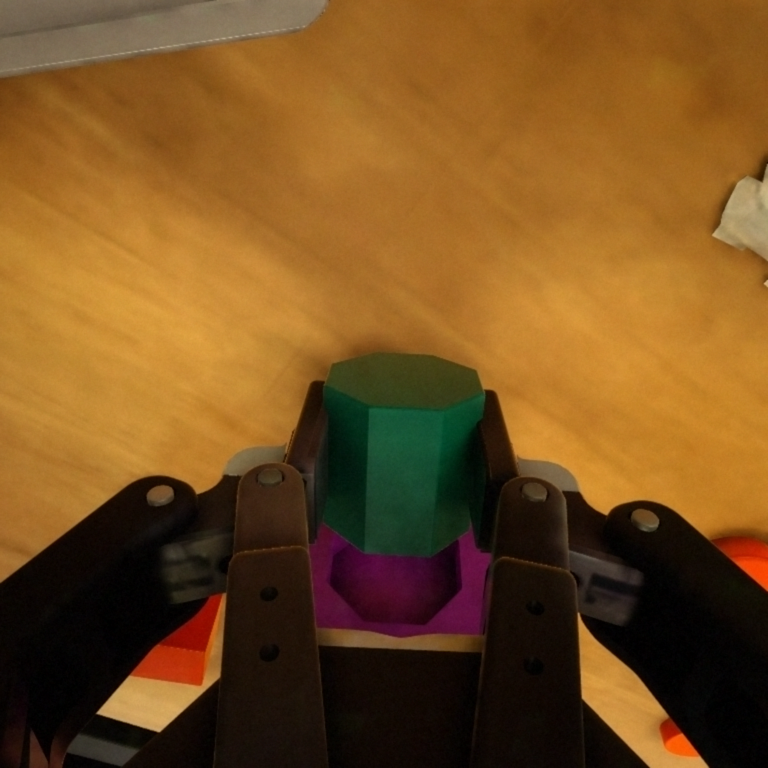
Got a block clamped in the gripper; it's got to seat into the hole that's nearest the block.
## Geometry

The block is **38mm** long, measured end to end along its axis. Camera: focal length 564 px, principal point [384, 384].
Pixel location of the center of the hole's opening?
[395, 560]
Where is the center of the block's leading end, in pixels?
[397, 510]
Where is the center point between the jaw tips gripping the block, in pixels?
[400, 415]
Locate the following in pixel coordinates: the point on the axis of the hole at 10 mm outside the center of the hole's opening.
[397, 539]
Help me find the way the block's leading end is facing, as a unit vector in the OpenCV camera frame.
[-0.04, 0.93, 0.36]
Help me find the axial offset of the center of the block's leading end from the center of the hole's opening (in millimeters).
21.3 mm
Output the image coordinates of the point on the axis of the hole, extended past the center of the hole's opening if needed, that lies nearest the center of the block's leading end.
[399, 512]
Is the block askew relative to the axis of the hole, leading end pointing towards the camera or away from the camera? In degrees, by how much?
towards, 16 degrees
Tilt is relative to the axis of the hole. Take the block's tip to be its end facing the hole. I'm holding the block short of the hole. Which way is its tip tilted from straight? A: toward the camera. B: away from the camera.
A
